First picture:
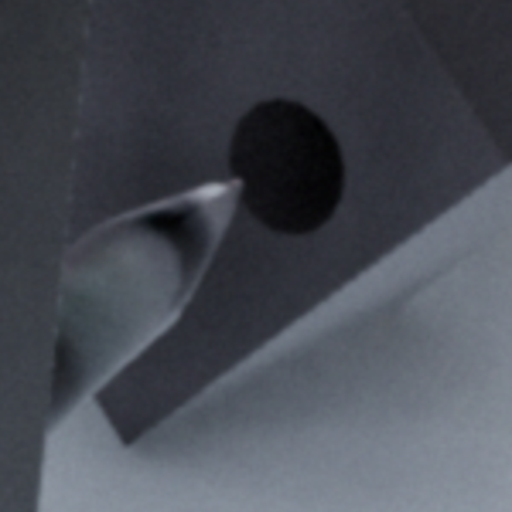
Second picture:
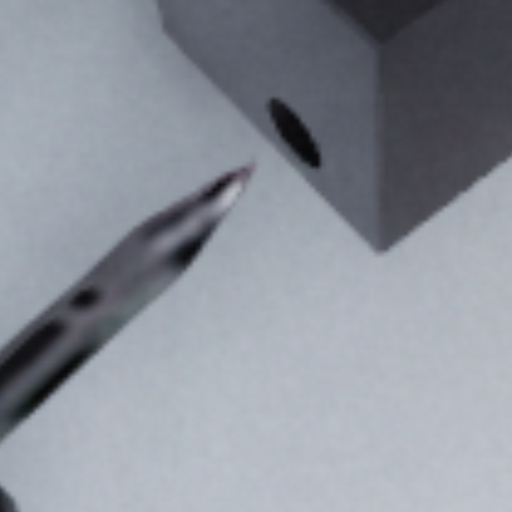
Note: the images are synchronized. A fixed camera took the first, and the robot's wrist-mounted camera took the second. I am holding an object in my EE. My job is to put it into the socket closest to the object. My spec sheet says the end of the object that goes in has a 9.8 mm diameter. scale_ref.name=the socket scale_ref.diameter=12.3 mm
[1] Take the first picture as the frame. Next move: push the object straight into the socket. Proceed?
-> No. Tilt the object's rear end 12° toward the top of the picture and 4° away from the viewer, pivoting on its leading end. Then guide it straight in.
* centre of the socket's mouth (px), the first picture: (285, 167)
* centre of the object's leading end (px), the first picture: (239, 184)
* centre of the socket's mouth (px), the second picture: (294, 133)
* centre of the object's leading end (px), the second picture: (256, 163)
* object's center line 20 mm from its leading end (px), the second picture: (152, 255)
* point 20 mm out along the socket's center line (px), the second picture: (184, 212)
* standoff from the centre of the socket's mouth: 0.007 m
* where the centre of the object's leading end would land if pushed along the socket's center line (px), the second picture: (295, 135)
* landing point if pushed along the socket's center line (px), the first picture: (287, 165)
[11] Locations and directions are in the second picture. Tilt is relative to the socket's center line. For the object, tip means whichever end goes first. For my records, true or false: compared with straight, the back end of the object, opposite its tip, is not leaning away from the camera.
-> False
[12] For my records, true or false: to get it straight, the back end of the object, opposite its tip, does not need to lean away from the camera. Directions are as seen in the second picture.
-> True
